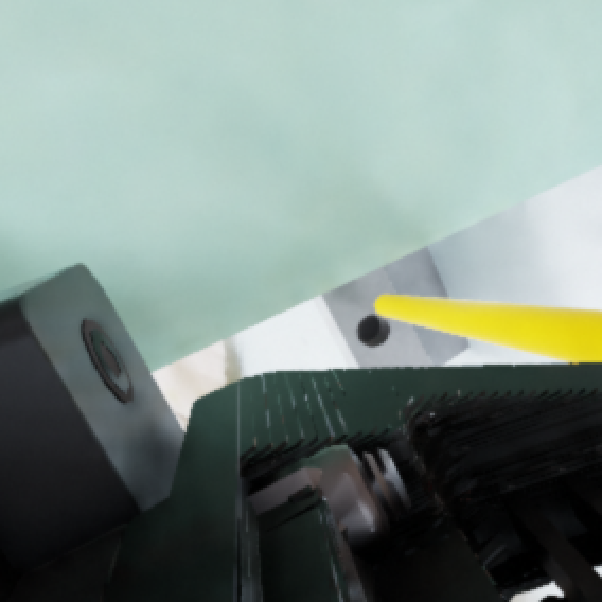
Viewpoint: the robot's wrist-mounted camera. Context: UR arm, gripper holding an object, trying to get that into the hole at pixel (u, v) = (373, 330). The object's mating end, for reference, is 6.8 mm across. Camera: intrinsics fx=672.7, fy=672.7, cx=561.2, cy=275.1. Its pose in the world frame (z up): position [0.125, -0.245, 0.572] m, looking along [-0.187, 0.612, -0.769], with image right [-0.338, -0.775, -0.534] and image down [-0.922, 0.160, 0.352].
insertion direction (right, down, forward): [-0.44, -0.02, 0.90]
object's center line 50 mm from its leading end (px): [479, 320]
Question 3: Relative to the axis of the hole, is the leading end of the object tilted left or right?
left
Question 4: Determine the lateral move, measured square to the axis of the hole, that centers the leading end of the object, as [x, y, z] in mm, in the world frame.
[-7.8, 1.6, 3.0]
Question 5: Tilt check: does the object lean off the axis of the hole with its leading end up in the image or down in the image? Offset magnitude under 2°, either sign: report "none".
none
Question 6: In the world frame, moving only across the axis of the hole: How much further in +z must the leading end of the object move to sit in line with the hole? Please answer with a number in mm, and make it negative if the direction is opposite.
3.0
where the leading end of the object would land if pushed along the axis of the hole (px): [374, 302]
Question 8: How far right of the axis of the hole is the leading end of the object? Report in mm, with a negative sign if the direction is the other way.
0.2
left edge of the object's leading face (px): [374, 305]
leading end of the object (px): [385, 305]
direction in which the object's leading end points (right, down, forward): [-0.61, -0.03, 0.79]
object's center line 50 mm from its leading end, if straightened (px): [435, 319]
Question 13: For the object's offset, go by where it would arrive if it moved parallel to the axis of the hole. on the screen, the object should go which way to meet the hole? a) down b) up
a
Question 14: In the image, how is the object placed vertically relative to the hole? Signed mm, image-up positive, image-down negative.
+8.5 mm
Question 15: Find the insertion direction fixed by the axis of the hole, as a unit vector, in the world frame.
[0.00, 0.89, -0.46]
